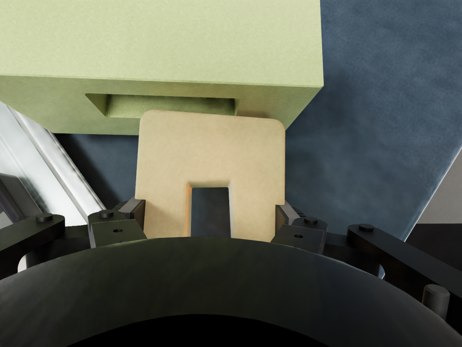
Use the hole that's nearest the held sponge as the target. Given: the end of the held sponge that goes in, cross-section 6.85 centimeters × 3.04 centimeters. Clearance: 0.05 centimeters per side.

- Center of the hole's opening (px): (167, 108)
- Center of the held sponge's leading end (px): (214, 123)
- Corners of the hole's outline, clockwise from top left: (83, 93), (240, 98), (234, 120), (105, 117)
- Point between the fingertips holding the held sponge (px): (210, 215)
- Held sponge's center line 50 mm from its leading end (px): (207, 222)
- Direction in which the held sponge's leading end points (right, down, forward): [0.06, -0.99, 0.15]
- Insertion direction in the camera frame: [0.00, -0.99, 0.16]

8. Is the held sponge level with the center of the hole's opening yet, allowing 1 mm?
No
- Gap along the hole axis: 0.57 cm
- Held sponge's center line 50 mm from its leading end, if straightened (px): (212, 222)
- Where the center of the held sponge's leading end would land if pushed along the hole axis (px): (214, 112)

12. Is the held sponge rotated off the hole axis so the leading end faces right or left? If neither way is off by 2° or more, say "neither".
Right

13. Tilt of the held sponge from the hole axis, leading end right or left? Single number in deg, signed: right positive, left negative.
3

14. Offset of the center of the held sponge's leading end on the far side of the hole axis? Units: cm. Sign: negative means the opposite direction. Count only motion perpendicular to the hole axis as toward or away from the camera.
0.19

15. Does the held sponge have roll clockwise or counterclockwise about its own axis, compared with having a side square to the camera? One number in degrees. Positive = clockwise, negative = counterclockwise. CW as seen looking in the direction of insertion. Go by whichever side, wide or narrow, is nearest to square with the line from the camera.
-1
